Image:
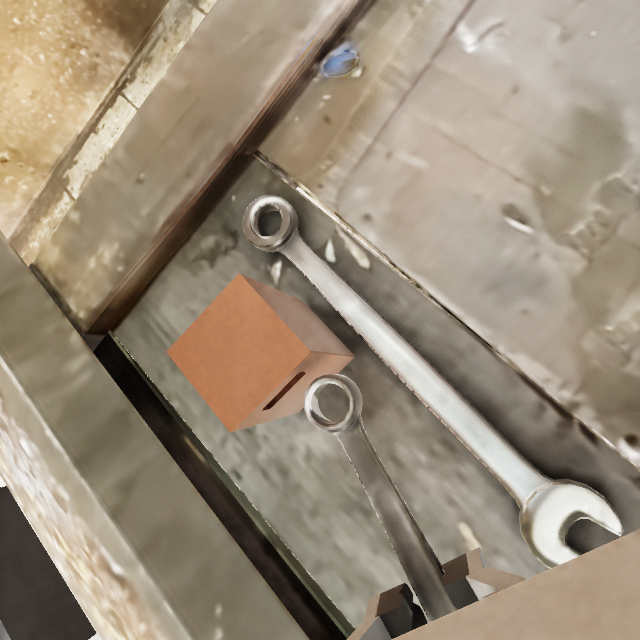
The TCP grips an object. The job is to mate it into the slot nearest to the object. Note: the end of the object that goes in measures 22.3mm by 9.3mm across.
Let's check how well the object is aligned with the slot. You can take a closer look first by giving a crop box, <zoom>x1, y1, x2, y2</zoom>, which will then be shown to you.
<zoom>140, 270, 490, 620</zoom>
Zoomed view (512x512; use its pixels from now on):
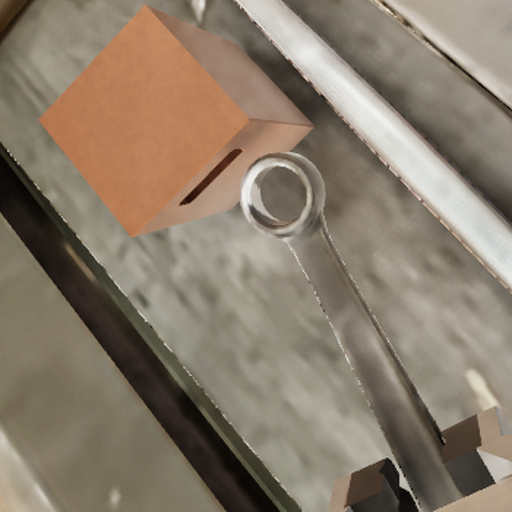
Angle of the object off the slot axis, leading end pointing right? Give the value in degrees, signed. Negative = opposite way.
14
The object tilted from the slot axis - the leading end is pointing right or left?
Right
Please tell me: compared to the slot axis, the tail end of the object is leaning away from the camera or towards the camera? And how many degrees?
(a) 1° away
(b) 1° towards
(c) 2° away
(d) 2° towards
c
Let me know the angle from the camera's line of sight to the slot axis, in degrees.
78
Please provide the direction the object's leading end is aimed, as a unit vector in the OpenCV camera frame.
[-0.47, -0.84, 0.26]
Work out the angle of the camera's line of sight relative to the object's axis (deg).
81
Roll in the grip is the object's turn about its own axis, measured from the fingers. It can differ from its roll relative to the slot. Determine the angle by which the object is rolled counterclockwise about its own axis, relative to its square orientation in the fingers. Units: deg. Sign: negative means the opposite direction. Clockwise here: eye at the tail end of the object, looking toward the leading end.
6
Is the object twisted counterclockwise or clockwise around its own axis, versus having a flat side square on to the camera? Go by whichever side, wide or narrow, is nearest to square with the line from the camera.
Counterclockwise
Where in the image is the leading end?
(262, 157)
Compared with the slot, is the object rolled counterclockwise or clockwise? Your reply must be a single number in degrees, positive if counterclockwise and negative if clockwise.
4
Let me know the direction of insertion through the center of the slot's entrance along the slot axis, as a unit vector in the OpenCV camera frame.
[-0.66, -0.70, 0.27]
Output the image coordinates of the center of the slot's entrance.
(211, 177)
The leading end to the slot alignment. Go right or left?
Left
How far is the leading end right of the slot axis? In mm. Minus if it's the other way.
14.2
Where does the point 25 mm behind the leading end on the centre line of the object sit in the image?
(307, 241)
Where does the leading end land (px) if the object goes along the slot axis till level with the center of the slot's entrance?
(244, 137)
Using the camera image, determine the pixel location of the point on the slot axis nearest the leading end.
(228, 196)
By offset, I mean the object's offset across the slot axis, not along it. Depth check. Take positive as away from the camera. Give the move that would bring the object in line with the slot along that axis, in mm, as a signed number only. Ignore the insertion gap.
+9.1
